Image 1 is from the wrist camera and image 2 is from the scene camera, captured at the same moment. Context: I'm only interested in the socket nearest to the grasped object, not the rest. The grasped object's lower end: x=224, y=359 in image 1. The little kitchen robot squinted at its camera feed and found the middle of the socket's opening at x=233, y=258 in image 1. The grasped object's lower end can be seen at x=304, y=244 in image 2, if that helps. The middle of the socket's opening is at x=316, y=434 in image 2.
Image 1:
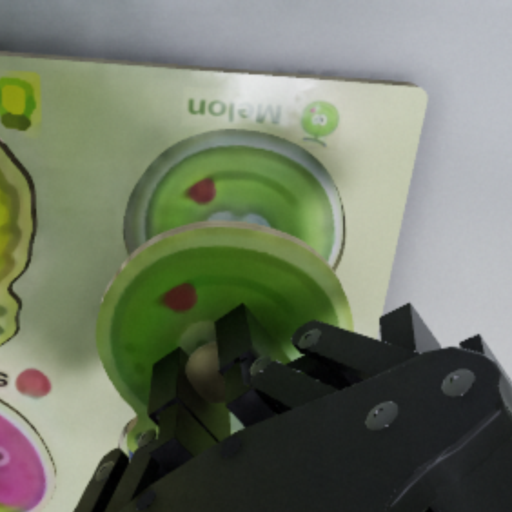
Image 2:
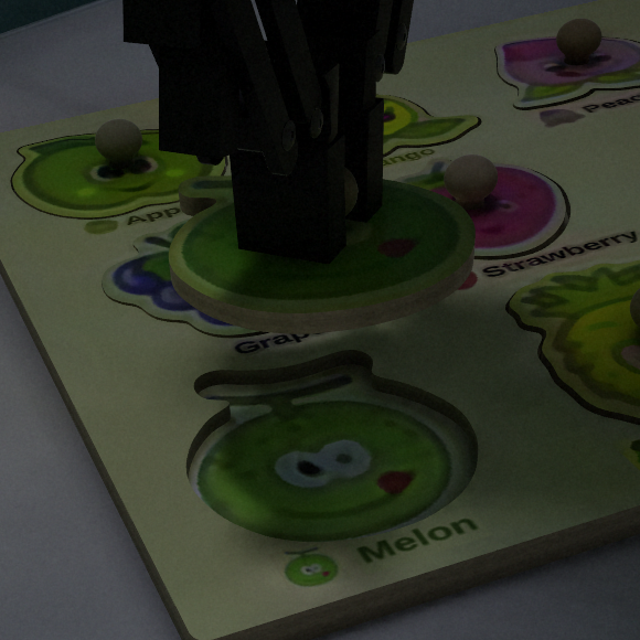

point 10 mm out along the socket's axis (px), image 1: x=236, y=274
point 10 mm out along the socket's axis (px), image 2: x=315, y=391
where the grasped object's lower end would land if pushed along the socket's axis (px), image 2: x=311, y=404
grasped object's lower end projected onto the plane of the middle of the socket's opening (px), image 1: x=218, y=293
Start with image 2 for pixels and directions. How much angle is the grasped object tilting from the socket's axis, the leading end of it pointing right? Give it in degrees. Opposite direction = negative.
0
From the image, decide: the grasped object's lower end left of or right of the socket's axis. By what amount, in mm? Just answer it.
left, 1 mm
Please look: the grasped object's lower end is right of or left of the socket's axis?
left
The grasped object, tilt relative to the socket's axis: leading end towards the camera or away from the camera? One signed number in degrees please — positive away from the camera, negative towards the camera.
-1
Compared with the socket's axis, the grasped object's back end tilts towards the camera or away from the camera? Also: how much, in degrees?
away, 1 degree
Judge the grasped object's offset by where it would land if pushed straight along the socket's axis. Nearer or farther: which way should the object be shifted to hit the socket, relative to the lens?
Nearer
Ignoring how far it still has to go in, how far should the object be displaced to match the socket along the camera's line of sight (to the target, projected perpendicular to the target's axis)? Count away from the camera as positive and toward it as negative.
-10 mm
